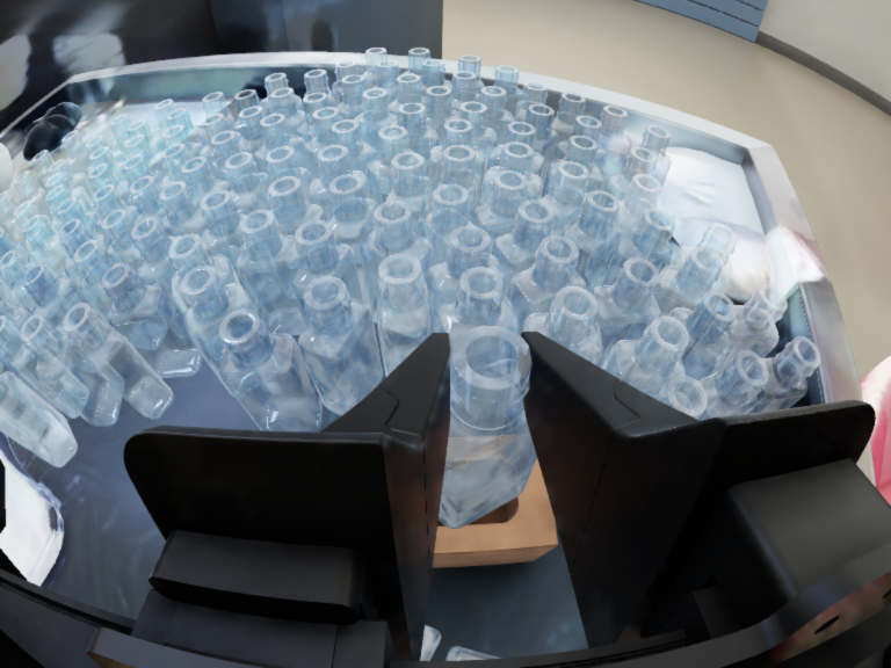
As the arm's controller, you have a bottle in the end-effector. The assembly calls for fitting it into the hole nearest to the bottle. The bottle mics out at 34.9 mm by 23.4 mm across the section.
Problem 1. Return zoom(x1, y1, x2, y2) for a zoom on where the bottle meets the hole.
zoom(310, 290, 620, 600)
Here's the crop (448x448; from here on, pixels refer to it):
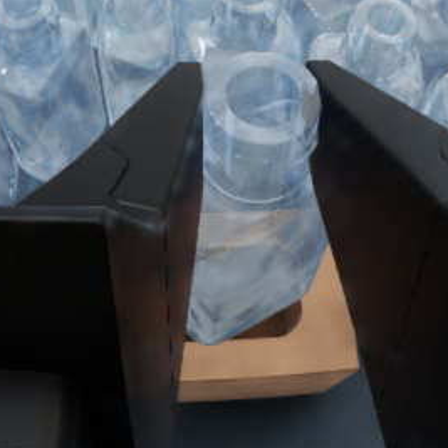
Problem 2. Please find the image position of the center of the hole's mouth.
[229, 292]
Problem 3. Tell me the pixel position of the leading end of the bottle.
[237, 287]
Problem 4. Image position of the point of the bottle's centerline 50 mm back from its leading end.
[250, 194]
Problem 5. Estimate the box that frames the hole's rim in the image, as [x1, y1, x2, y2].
[157, 244, 302, 341]
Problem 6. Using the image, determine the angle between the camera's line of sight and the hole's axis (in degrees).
15.8°
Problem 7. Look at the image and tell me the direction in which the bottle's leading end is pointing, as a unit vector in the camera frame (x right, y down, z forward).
[0.00, 0.64, 0.77]
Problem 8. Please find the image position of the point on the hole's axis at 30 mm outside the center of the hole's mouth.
[238, 256]
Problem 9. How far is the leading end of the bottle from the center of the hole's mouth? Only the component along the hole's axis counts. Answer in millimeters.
5 mm
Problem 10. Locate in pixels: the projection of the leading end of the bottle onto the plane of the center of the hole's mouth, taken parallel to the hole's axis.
[235, 292]
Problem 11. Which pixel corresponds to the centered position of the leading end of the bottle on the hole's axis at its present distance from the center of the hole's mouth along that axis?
[230, 287]
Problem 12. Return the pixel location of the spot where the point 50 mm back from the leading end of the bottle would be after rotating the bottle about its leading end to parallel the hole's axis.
[257, 214]
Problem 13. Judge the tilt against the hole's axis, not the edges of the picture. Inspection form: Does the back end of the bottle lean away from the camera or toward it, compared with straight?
The back end leans 4.1° away from the camera.
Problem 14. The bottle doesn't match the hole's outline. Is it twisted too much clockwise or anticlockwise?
anticlockwise
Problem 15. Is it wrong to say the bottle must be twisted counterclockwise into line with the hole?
Yes
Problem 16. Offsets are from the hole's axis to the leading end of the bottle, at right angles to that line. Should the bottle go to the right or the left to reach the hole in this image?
The left
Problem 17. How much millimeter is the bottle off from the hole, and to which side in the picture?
2 mm to the right
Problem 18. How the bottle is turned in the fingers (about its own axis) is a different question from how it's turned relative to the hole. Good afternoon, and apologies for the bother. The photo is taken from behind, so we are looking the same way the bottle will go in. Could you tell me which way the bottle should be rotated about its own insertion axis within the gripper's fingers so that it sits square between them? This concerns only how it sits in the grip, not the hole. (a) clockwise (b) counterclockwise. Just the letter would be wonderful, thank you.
a
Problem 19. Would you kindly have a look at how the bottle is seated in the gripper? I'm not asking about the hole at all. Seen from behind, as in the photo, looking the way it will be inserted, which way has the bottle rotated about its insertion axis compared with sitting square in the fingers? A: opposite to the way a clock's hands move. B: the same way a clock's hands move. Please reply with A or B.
A
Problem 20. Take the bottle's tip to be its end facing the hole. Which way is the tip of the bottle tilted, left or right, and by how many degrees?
Right, 2.5 degrees
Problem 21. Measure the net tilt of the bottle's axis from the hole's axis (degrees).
4.7°
